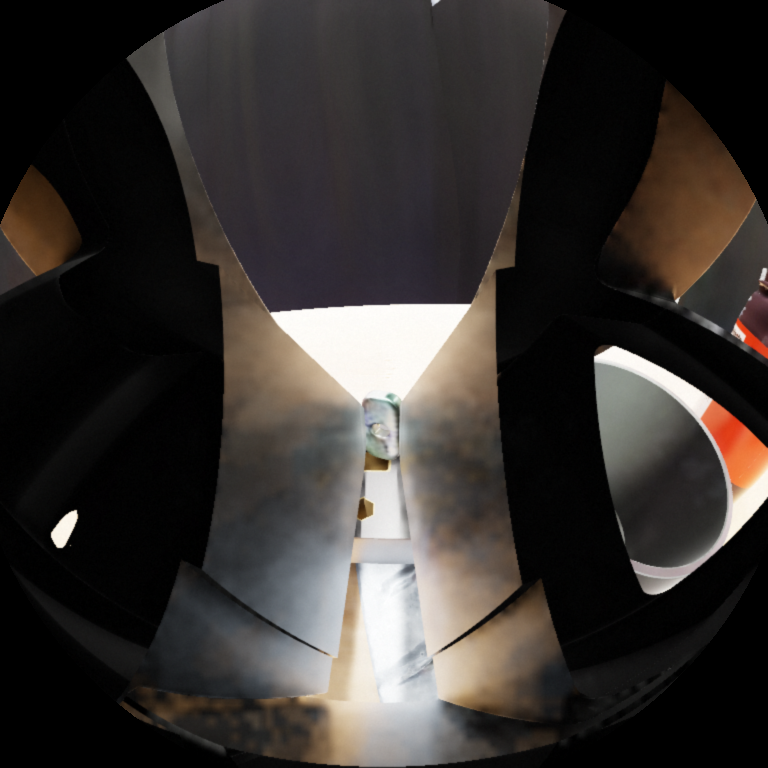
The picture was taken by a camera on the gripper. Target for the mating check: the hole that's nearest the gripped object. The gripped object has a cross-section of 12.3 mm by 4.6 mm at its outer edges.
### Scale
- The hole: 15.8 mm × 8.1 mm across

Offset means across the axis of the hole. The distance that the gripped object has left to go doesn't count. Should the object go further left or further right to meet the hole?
left

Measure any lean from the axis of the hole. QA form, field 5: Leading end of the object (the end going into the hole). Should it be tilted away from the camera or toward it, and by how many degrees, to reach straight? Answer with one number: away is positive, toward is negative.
8°

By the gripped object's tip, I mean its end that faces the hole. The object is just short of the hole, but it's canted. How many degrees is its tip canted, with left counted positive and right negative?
+2°

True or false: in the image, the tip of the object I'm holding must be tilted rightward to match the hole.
True

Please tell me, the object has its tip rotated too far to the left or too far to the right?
Too far to the left.

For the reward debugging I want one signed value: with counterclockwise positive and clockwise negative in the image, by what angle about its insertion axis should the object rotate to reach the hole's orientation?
19°

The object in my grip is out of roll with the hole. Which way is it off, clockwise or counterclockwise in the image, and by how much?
Clockwise, by 19°.
